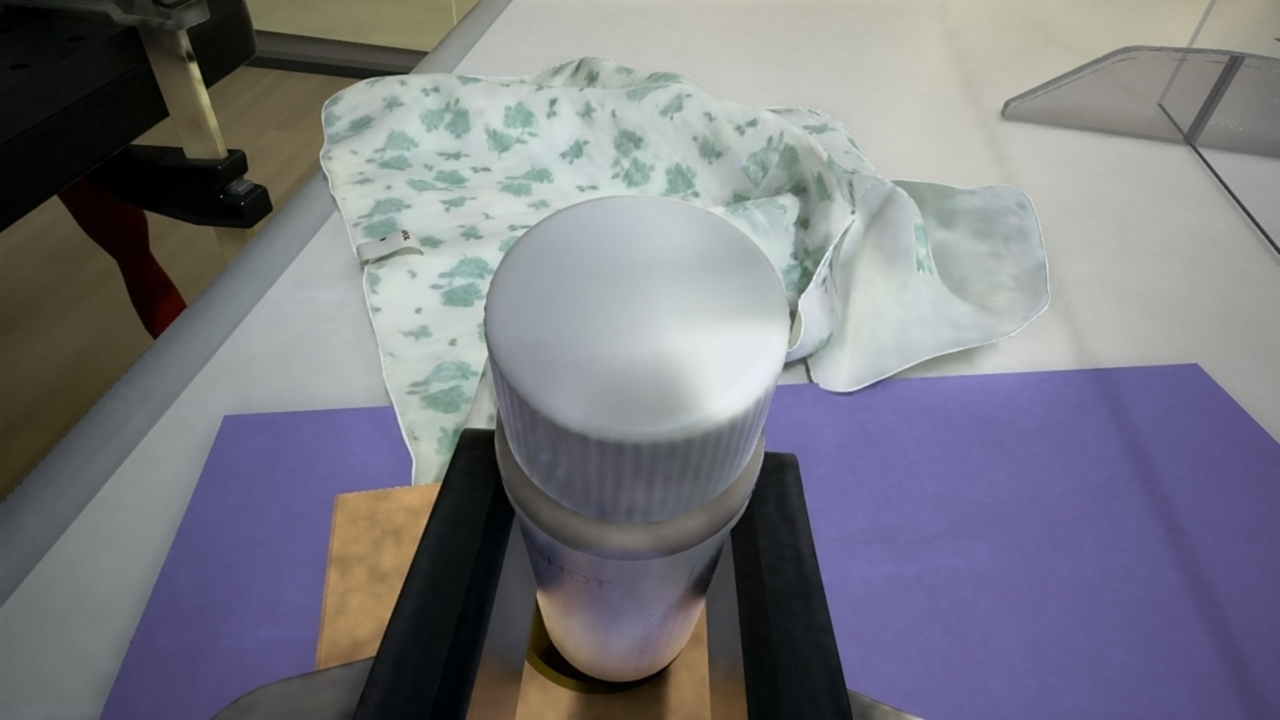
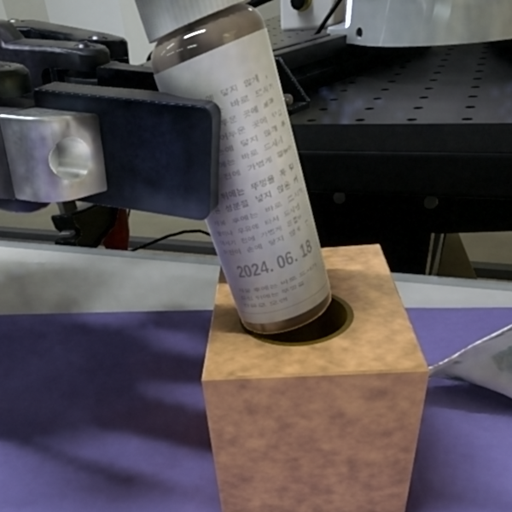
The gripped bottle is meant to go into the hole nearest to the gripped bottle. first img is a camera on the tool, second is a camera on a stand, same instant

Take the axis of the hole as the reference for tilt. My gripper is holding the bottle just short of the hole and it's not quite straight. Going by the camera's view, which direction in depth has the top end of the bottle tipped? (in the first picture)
Toward the camera

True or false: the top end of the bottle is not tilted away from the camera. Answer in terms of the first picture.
True

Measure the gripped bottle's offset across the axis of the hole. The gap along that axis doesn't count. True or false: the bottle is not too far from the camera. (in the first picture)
True

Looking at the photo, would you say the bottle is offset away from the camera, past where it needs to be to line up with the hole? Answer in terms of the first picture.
No

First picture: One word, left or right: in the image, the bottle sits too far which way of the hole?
right

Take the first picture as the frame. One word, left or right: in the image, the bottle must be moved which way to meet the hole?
left

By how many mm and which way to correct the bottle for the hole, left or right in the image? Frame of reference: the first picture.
2.9 mm left
